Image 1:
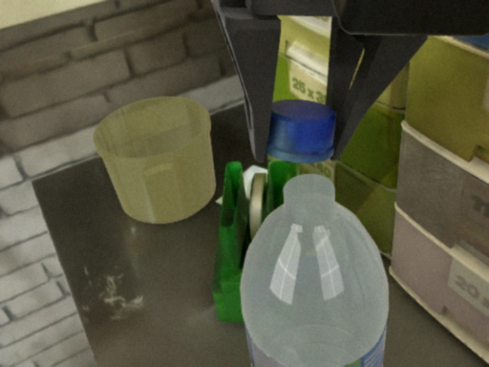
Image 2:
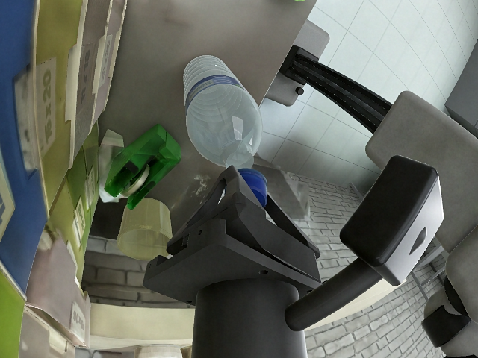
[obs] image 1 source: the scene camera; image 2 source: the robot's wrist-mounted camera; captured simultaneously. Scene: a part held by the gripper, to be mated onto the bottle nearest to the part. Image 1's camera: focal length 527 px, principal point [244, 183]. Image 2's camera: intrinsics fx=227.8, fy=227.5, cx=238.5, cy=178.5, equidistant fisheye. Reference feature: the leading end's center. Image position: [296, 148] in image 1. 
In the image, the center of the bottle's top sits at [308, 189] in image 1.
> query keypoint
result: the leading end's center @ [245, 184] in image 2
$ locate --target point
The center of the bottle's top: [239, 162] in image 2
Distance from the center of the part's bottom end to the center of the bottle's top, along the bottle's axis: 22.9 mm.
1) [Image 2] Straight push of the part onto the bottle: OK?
Not yet. Tilt the part's rear end 14° to the right and 5° further from the camera, pivoting on its leading end. Move the part 2 mm to the right and 6 mm nearer to the camera. Then slide it straight on.

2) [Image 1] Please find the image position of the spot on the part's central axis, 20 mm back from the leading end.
[301, 108]

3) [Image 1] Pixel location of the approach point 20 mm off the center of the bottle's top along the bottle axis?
[307, 156]

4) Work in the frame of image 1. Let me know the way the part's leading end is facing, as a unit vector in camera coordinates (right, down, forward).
[-0.06, 0.90, 0.44]

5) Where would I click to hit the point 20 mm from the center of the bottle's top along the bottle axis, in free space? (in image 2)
[245, 177]

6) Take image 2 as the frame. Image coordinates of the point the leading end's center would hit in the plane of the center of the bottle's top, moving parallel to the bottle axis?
[239, 167]

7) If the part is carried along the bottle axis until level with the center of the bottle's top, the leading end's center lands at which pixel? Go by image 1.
[299, 185]
